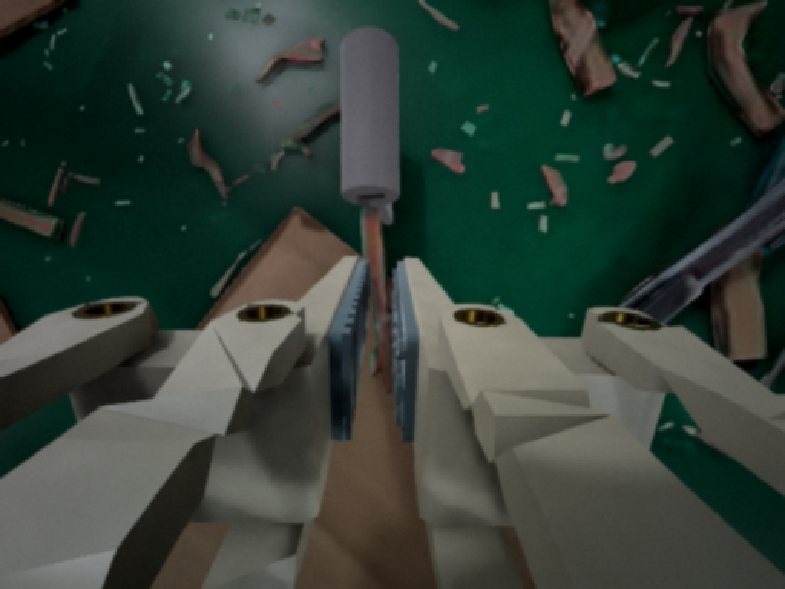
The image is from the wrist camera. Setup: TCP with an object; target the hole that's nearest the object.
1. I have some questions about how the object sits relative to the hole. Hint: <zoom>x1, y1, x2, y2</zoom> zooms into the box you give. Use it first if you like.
<zoom>280, 170, 440, 330</zoom>
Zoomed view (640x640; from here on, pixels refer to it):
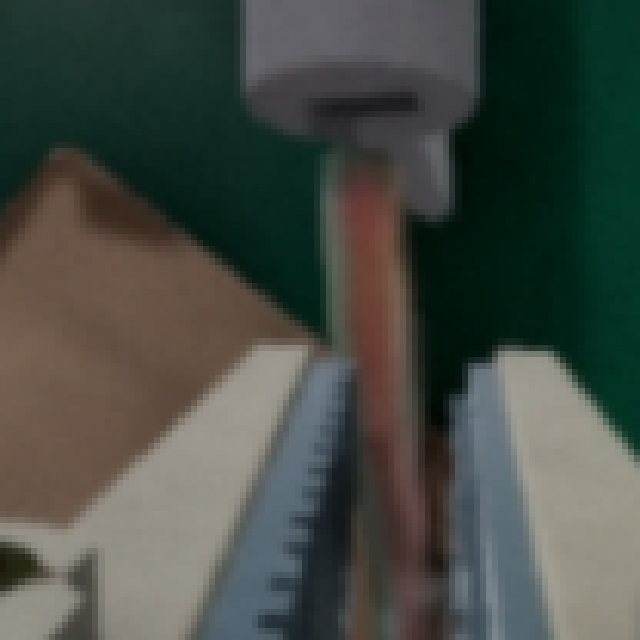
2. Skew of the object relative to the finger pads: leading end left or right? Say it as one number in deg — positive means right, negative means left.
-7
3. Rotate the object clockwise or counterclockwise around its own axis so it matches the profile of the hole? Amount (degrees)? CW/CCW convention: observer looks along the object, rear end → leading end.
Hard to tell from this view: probably between 5 degrees clockwise and 27 degrees counterclockwise. A closer look or another angle would help.
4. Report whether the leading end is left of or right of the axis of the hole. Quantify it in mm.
0.4 mm left
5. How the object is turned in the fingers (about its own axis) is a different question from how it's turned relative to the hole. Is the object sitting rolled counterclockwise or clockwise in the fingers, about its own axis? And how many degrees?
Hard to tell from this view: probably between 1 degree counterclockwise and 33 degrees counterclockwise. A closer look or another angle would help.
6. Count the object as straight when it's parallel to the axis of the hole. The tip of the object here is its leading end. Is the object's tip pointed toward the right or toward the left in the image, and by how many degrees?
Toward the left, 6°
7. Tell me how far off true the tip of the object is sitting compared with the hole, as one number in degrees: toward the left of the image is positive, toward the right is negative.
6°
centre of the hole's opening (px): (361, 106)
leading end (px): (356, 141)
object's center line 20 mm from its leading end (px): (383, 396)
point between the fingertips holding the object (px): (402, 493)
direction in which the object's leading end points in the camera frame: [-0.11, -0.99, 0.06]
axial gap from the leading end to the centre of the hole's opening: 2.2 mm
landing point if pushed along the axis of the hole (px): (356, 114)
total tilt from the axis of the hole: 6 degrees
